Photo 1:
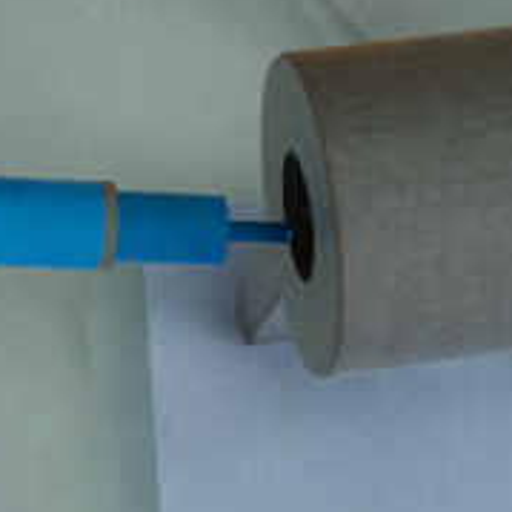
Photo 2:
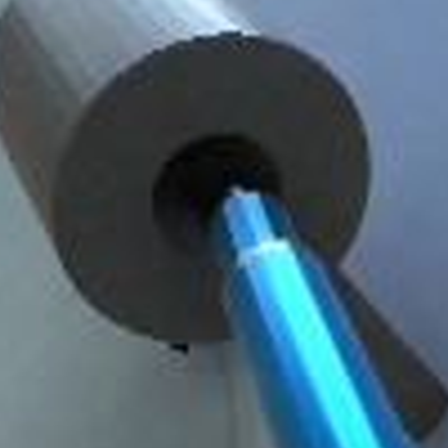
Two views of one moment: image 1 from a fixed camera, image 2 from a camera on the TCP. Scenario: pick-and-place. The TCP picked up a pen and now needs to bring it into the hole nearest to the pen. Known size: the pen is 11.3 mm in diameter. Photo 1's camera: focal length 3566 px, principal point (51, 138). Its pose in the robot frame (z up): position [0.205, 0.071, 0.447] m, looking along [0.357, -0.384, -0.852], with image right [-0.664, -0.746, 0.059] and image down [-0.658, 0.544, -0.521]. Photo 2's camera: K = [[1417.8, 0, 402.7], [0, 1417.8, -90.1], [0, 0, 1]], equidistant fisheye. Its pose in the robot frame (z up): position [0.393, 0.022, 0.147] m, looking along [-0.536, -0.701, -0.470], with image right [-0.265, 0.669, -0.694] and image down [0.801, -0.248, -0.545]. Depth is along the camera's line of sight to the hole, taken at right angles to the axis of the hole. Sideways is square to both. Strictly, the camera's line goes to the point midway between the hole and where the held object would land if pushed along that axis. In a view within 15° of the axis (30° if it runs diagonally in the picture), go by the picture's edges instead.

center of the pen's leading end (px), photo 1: (293, 233)
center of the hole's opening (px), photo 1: (297, 216)
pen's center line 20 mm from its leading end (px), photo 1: (135, 227)
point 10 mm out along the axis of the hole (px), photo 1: (219, 226)
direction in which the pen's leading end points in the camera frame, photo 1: [0.99, 0.04, 0.16]
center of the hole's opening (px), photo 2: (217, 197)
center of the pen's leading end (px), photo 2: (235, 191)
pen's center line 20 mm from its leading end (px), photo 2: (267, 272)
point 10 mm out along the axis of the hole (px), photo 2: (245, 231)
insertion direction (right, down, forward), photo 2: [-0.43, -0.21, 0.88]
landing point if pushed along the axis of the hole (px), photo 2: (232, 189)
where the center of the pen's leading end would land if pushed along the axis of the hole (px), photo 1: (299, 232)

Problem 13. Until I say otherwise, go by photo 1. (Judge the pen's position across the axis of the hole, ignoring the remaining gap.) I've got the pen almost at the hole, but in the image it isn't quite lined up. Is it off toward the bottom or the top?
bottom

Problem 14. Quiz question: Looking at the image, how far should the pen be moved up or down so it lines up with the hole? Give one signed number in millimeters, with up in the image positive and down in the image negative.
+2.1 mm

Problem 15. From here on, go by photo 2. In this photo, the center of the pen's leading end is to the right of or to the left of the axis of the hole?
right

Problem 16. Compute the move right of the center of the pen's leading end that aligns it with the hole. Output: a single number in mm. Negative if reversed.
-2.0
